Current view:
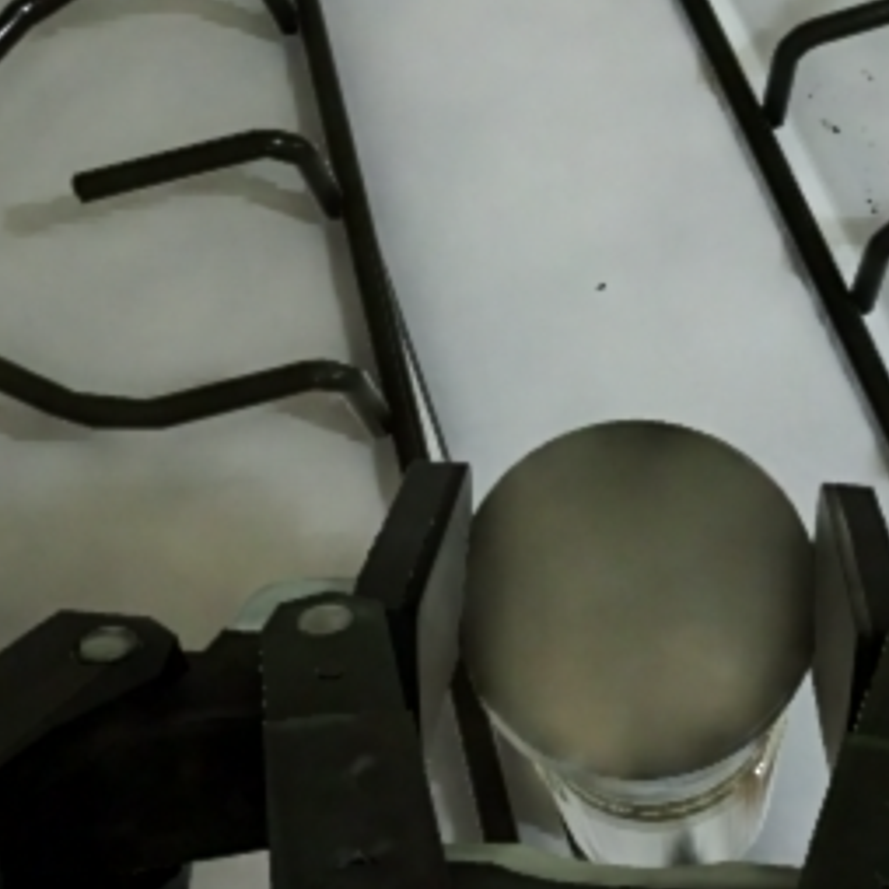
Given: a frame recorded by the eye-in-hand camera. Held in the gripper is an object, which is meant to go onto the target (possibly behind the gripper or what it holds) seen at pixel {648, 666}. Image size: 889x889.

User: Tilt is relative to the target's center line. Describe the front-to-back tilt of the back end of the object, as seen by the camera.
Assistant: Leaning toward the camera

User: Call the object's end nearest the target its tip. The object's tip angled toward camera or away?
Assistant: away

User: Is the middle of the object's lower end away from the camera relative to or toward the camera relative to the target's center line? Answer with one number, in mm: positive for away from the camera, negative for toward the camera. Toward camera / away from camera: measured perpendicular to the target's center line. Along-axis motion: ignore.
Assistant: -1.4

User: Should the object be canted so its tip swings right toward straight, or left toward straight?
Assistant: Right

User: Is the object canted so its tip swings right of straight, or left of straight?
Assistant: Left

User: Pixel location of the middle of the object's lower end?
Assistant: (634, 617)

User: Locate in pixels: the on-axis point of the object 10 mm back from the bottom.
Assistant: (637, 597)

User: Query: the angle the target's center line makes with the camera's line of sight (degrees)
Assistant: 15°

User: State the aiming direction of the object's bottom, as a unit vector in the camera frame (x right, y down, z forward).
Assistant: [-0.04, 0.35, 0.93]

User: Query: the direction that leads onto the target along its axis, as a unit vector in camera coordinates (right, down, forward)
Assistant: [0.04, 0.41, 0.91]

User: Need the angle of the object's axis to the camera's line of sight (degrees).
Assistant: 14°

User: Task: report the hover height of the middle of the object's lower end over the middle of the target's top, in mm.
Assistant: 29.3 mm

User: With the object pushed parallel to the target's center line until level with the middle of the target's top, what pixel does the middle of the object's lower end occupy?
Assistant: (644, 676)

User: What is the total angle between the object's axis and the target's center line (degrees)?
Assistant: 6°
